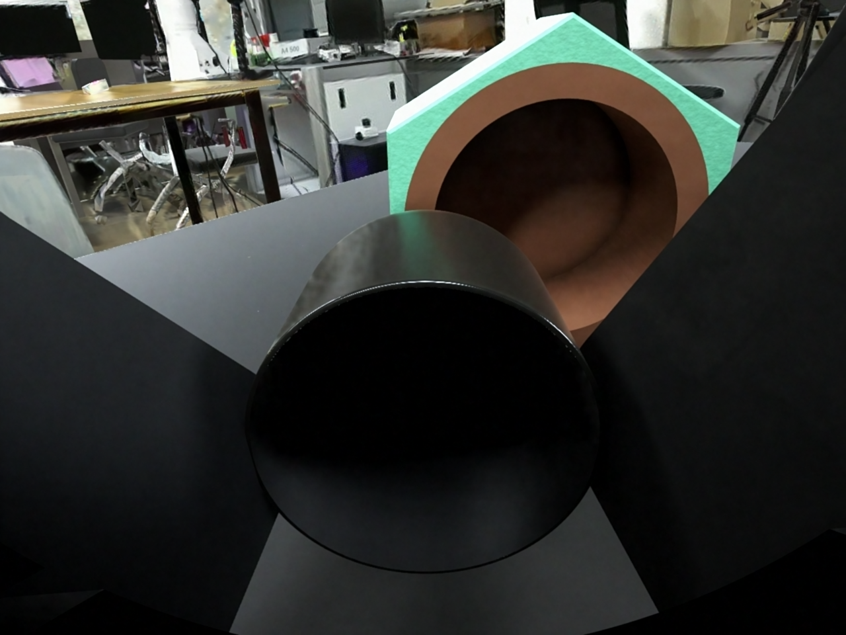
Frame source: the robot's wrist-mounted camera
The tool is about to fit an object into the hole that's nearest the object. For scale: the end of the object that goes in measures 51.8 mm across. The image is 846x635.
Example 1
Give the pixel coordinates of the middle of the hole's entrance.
(553, 227)

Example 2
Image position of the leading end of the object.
(425, 301)

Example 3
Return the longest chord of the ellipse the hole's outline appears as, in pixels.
252 px

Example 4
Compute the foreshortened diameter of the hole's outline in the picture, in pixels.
225 px

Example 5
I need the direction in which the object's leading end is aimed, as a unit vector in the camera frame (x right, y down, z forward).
[0.01, -0.43, 0.90]

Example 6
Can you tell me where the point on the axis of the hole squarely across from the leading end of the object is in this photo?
(556, 231)

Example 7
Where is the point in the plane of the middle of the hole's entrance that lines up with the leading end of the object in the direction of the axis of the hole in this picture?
(425, 296)

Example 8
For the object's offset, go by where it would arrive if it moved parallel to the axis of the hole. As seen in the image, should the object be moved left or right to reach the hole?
Right

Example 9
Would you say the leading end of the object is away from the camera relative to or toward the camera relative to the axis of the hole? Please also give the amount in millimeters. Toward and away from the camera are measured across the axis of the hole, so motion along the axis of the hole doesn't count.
away, 8 mm

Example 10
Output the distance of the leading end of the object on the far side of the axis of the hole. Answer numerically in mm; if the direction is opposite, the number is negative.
8

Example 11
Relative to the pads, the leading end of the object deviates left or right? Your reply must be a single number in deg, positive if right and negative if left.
1

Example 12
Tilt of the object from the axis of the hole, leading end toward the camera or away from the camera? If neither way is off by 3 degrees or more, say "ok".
ok

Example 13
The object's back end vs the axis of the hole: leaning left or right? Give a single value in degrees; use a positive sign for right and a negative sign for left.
1
